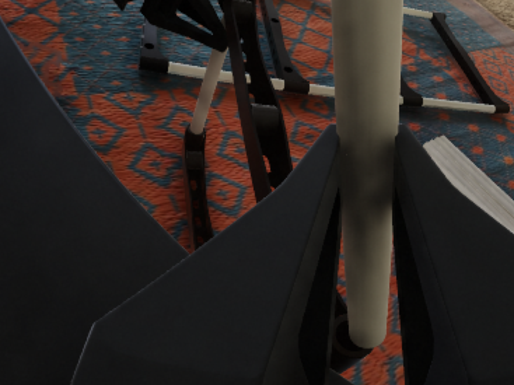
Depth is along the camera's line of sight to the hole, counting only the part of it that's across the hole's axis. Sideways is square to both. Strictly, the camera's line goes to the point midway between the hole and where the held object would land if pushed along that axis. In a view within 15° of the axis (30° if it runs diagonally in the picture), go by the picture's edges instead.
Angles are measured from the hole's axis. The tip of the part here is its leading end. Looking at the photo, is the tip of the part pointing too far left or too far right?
It's pointing too far right.
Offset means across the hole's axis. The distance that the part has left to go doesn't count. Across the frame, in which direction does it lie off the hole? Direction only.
right
